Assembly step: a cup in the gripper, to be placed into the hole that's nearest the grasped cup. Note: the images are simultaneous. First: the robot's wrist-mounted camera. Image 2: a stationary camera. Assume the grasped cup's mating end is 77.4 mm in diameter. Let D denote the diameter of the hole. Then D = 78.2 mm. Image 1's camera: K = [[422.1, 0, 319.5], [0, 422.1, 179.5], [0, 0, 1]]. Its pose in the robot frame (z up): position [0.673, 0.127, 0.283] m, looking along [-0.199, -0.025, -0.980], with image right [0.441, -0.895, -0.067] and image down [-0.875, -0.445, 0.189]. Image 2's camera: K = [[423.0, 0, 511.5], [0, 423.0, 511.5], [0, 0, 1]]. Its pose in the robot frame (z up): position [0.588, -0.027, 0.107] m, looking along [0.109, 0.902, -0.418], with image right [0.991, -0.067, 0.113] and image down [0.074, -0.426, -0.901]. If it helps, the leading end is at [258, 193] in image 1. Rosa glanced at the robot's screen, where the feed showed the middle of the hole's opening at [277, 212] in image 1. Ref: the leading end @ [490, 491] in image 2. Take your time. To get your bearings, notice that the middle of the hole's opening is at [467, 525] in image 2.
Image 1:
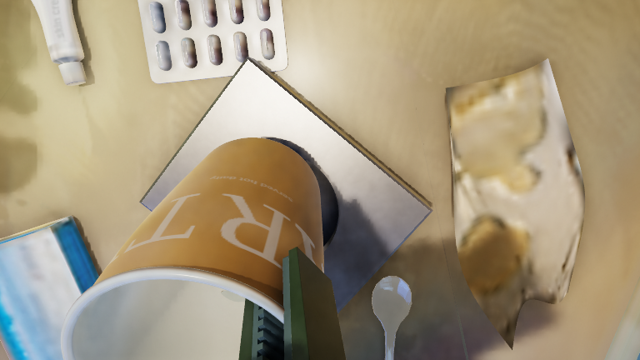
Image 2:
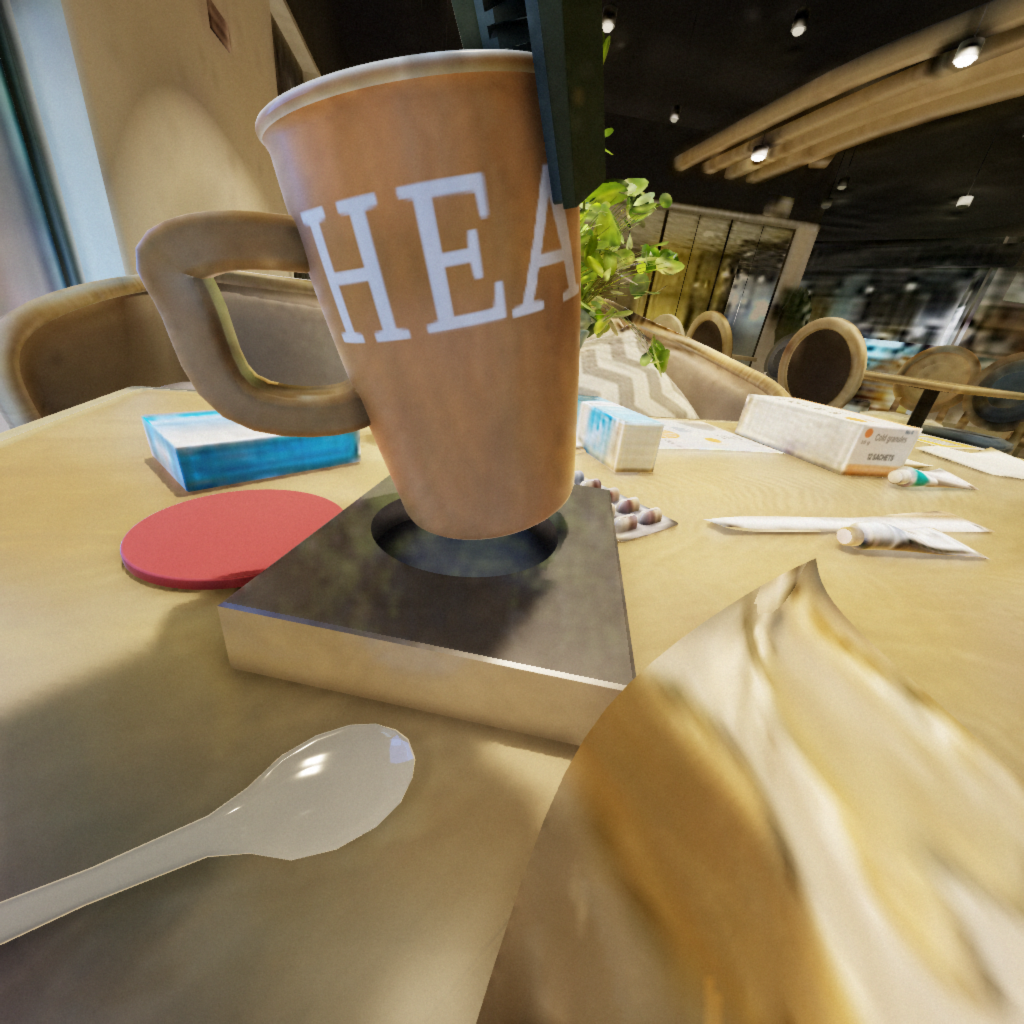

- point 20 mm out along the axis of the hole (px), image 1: [272, 221]
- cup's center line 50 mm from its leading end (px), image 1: [240, 241]
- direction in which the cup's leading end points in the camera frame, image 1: [0.05, -0.46, 0.89]
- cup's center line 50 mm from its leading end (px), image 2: [469, 381]
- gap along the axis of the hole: 10.2 mm
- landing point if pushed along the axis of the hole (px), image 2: [488, 511]
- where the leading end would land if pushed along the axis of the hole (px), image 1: [262, 189]

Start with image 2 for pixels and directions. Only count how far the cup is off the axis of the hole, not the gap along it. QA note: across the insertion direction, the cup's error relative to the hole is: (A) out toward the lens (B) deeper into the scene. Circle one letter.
B

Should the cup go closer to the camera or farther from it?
Closer

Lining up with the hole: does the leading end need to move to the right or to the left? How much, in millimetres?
left, 8.6 mm

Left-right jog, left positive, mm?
8.6 mm

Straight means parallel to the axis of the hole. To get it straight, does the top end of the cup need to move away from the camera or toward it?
Away

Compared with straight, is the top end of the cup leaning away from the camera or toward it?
Toward

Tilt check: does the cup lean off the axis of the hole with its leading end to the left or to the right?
right

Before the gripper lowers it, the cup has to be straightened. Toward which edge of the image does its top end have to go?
Right
